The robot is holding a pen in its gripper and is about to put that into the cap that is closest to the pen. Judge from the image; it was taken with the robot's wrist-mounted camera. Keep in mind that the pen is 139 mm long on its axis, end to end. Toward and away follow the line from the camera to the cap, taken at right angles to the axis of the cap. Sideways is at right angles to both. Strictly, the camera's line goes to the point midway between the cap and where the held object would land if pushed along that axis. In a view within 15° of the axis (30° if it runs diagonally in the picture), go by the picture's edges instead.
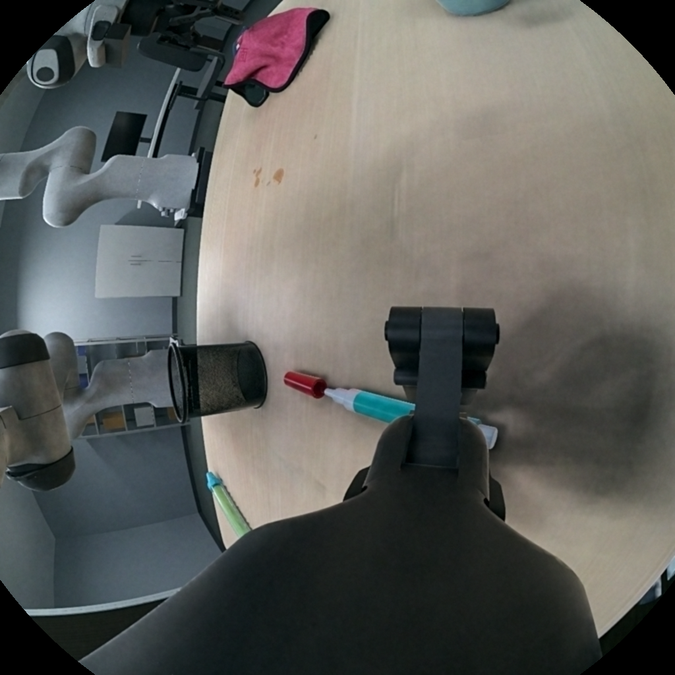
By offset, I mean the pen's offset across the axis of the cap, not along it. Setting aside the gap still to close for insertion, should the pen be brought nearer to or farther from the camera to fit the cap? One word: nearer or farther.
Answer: nearer
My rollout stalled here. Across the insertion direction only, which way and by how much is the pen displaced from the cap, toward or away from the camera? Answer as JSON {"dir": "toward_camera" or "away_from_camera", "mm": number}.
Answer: {"dir": "away_from_camera", "mm": 1.9}
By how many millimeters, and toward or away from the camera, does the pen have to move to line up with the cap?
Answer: 1.9 mm toward the camera.
